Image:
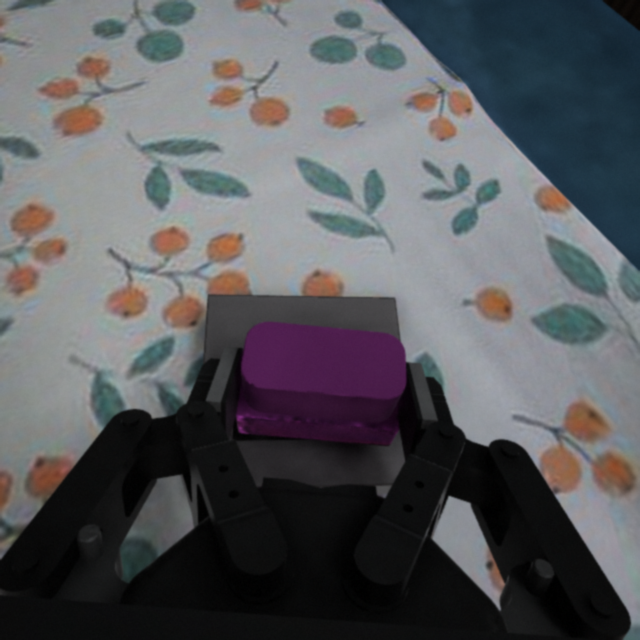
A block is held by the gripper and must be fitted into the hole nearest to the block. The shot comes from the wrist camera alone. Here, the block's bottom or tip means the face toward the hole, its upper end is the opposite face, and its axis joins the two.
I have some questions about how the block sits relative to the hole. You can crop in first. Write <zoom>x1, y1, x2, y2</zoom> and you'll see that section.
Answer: <zoom>130, 250, 430, 550</zoom>
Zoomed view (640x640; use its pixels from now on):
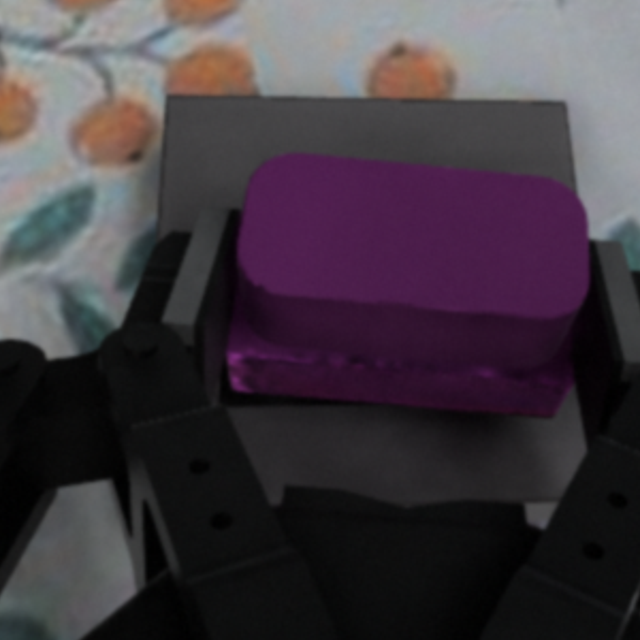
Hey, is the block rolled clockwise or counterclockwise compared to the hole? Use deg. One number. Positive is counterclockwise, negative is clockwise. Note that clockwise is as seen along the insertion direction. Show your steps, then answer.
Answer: Across its bottom, its midline runs from (242, 314) to (554, 343)
Matched to the hole, that would run from (240, 331) to (553, 326)
So it's rolled about 7° clockwise
Final answer: -7
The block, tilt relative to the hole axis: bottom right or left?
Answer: right
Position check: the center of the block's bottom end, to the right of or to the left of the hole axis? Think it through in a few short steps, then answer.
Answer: Bottom at (399, 328), hole at (379, 321)
Gap along the axis ≈ 4.9 mm
Pushed straight in, it lands at (396, 335)
Its miss has a component of 20.9 px right
Scale that way ≈ 4.81 px/mm
Offset = 20.9 / 4.81 = 4.3 mm
Final answer: right
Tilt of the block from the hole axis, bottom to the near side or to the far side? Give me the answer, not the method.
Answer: near side
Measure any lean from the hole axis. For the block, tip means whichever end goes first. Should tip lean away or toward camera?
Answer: away
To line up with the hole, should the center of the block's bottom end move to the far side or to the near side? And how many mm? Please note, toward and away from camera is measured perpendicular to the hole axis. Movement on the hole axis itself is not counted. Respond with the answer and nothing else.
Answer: far side, 1.9 mm
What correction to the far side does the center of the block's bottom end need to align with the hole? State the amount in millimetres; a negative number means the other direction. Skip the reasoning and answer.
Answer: 1.9
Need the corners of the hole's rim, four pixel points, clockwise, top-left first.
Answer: (221, 244), (527, 244), (542, 402), (214, 407)
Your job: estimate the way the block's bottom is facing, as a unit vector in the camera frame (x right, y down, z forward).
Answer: [-0.08, 0.54, 0.84]
